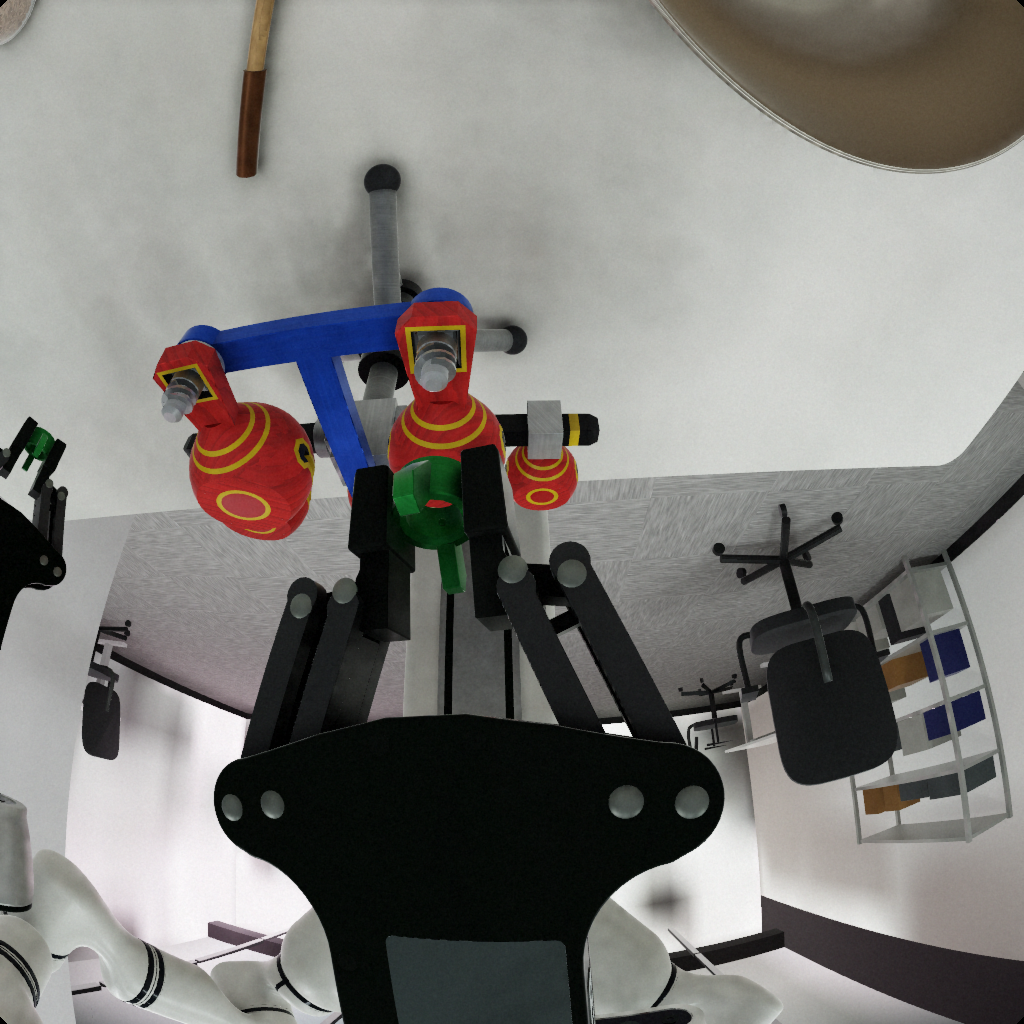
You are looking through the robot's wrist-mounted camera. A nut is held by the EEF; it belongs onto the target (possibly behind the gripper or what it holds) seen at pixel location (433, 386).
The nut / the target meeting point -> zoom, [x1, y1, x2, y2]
[300, 370, 560, 630]
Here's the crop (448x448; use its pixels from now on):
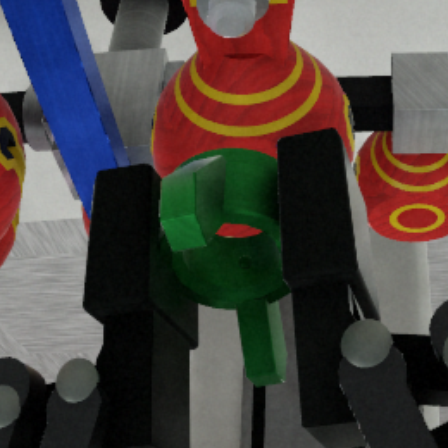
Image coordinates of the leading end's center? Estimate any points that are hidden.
[235, 198]
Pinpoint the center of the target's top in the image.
[229, 27]
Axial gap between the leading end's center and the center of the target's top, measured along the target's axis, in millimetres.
29 mm
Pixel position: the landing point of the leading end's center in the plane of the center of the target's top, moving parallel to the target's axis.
[248, 40]
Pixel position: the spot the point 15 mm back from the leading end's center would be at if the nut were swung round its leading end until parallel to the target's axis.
[228, 302]
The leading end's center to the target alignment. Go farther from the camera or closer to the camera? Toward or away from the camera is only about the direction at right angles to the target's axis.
closer
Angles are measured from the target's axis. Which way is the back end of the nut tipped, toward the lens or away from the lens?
Toward the lens
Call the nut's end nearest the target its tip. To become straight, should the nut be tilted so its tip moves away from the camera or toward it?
It should be tilted so its tip moves toward the camera.
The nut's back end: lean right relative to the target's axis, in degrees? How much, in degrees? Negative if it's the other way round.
0
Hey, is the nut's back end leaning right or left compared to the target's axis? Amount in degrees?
0°
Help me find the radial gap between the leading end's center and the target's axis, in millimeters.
4 mm
